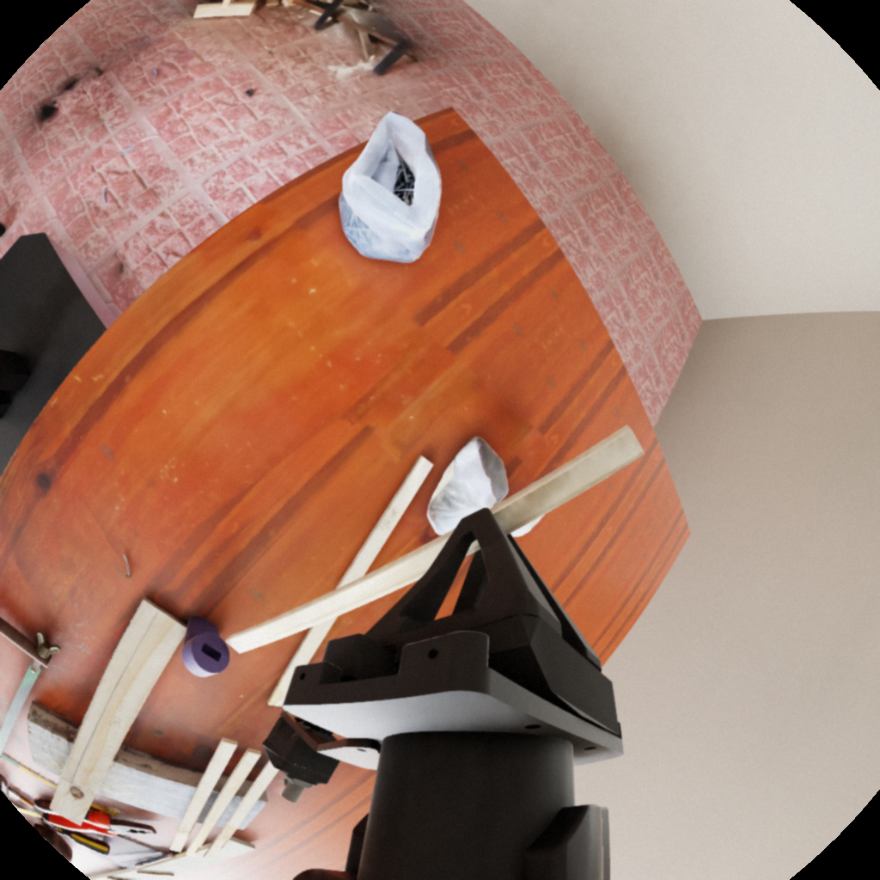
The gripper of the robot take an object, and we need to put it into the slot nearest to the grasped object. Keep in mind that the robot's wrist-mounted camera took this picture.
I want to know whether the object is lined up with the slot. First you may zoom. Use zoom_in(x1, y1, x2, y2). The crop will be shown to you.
zoom_in(180, 590, 280, 690)
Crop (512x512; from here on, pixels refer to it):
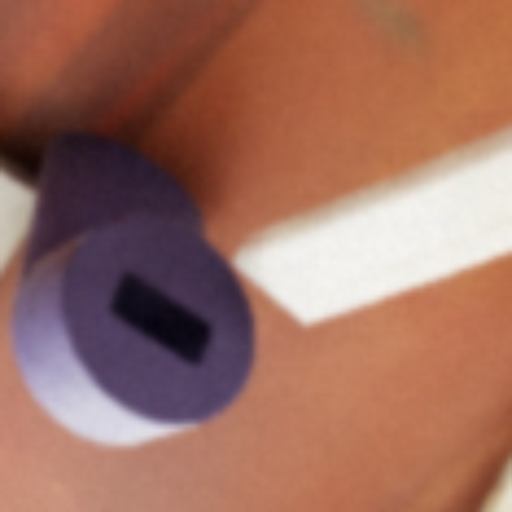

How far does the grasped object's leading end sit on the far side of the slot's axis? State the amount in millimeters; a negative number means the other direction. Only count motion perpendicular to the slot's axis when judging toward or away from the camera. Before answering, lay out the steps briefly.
Leading end at [276, 280], slot at [161, 319]
Gap along the axis ≈ 10.4 mm
Pushed straight in, it lands at [248, 292]
Its miss has a component of 89.5 px away from the camera
Scale that way ≈ 5.24 px/mm
Offset = 89.5 / 5.24 = 17.1 mm
Answer: 17.1

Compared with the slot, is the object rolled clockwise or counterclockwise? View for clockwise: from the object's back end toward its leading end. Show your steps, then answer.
Across its leading end, its midline runs from [239, 248] to [313, 312]
Matched to the slot, that would run from [236, 253] to [315, 306]
So it's rolled about 9° clockwise
Answer: clockwise

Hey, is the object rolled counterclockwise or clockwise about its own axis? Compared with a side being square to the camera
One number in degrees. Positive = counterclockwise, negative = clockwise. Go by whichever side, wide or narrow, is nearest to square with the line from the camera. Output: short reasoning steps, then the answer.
Across its leading end, its midline runs from [239, 248] to [313, 312]
Square to the camera, that would run from [255, 234] to [297, 326]
So it's rolled about 30° counterclockwise
Answer: 30
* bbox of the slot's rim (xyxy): [107, 269, 214, 368]
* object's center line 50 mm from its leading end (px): [437, 216]
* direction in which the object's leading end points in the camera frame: [-0.79, 0.52, 0.31]
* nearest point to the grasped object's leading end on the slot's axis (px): [187, 307]
